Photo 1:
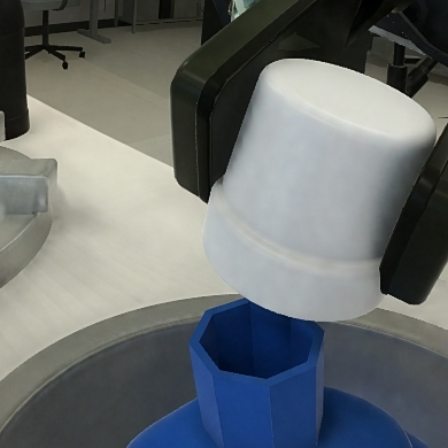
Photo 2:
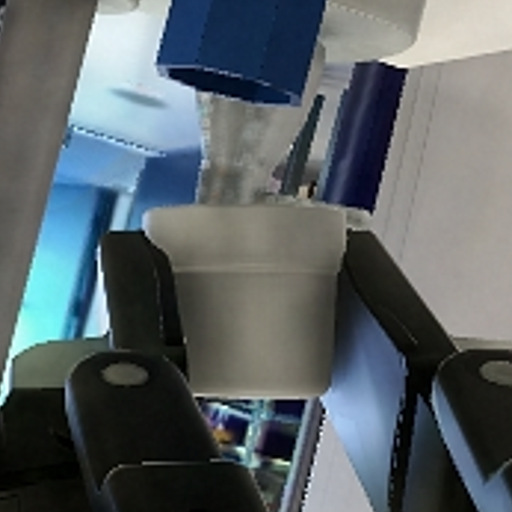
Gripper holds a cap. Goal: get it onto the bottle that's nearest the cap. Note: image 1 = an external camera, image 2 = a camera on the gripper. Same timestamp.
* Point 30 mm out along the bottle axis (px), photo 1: (257, 141)
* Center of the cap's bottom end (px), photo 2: (243, 211)
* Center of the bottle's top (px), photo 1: (257, 337)
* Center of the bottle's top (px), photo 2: (228, 87)
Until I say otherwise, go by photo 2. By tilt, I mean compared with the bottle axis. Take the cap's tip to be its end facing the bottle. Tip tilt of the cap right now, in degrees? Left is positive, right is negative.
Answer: +13°
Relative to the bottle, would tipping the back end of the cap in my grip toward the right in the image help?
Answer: No
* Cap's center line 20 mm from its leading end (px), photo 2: (243, 370)
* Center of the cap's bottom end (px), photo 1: (297, 254)
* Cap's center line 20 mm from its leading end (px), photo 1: (344, 116)
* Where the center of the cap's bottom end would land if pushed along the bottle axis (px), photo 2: (271, 96)
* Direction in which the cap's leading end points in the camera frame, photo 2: [0.01, -1.00, 0.07]
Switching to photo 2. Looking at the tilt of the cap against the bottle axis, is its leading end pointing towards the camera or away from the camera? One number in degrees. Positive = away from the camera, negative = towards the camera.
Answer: 0
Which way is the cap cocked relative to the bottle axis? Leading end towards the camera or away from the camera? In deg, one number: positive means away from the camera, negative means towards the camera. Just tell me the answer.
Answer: 0
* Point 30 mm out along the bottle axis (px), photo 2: (172, 314)
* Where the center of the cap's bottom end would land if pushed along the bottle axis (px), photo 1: (295, 343)
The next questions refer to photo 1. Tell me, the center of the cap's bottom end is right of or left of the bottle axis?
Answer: Right
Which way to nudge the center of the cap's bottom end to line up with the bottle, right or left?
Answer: Left
